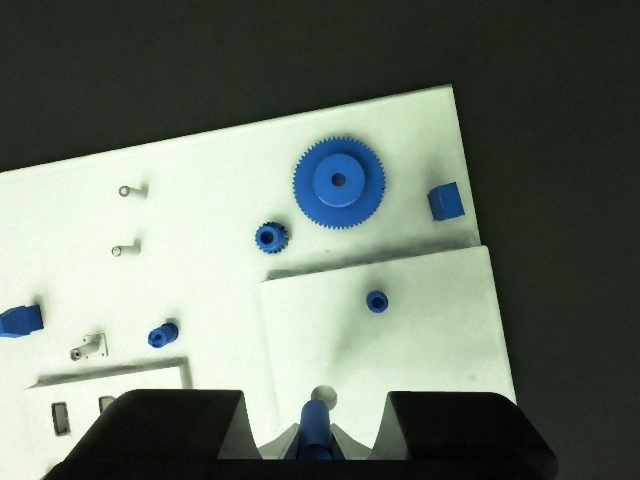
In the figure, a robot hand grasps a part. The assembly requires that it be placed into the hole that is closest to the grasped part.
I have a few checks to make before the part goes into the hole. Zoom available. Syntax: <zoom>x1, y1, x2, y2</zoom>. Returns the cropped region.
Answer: <zoom>210, 290, 400, 480</zoom>
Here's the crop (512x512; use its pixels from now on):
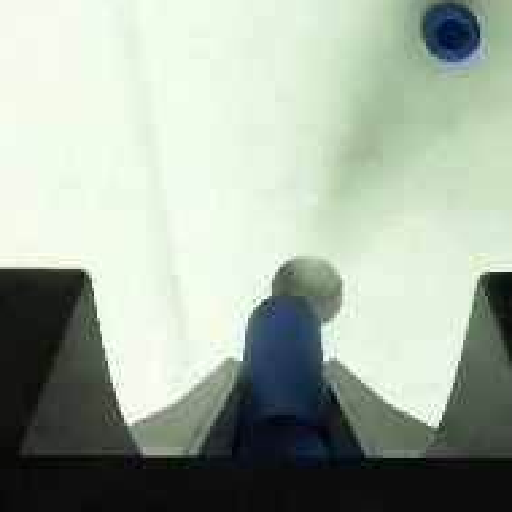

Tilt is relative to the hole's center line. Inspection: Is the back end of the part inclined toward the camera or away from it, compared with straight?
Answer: The back end is inclined 9° toward the camera.

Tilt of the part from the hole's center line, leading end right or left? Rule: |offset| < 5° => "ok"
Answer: ok

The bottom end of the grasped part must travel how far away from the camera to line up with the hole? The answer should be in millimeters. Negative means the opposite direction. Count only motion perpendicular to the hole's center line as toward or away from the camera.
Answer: 4.9

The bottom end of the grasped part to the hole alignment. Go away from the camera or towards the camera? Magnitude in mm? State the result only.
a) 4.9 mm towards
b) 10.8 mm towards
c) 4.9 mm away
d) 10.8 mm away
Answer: c

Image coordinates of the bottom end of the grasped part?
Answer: [283, 334]

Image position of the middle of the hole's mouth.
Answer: [307, 291]

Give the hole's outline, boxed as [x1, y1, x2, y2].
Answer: [271, 255, 342, 327]

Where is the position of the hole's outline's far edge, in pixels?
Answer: [303, 328]

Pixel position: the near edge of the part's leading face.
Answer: [287, 293]

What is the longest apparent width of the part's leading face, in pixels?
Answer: 82 px

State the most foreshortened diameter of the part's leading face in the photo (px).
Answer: 75 px

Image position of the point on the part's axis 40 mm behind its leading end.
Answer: [282, 440]

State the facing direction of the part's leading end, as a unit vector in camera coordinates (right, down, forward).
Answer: [-0.01, 0.17, 0.99]

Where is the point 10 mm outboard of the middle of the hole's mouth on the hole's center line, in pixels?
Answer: [305, 314]

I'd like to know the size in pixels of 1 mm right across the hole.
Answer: 4.2

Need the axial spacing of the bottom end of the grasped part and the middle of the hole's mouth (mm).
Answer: 27.2 mm

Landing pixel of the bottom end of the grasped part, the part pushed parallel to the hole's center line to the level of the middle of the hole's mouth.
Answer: [292, 269]
